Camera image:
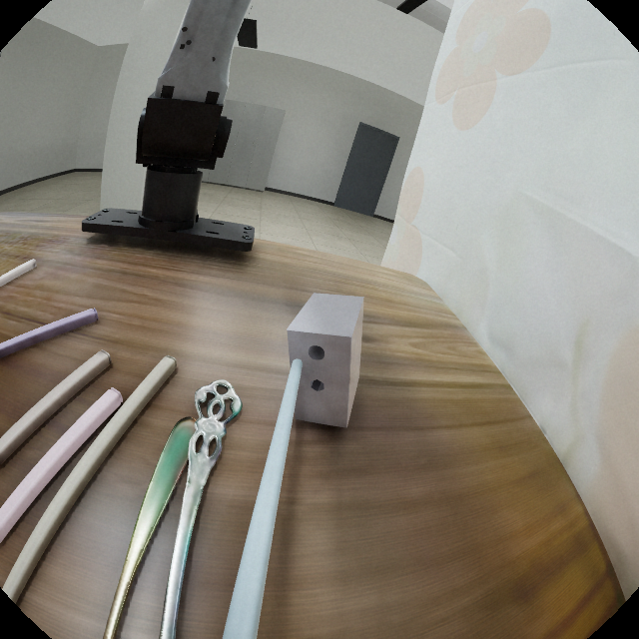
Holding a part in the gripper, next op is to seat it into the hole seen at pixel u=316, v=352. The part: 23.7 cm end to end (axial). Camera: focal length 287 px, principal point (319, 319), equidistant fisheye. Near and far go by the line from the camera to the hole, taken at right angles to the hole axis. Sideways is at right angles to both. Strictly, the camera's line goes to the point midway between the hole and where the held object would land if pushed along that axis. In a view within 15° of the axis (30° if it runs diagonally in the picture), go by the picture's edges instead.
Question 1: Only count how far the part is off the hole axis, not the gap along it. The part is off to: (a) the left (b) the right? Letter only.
a
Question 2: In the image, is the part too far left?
Yes
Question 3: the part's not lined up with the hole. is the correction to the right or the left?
to the right
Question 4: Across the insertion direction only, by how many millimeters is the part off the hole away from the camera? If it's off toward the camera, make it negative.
+5.2 mm
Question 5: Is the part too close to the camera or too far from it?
Too far
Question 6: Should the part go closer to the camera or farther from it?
Closer
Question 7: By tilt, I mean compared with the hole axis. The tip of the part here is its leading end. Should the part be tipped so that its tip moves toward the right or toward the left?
Its tip should move toward the right.
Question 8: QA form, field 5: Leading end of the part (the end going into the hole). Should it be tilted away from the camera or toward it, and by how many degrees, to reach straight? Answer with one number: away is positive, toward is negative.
-6°
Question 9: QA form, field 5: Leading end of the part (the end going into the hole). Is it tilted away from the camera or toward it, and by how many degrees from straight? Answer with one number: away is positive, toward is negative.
6°
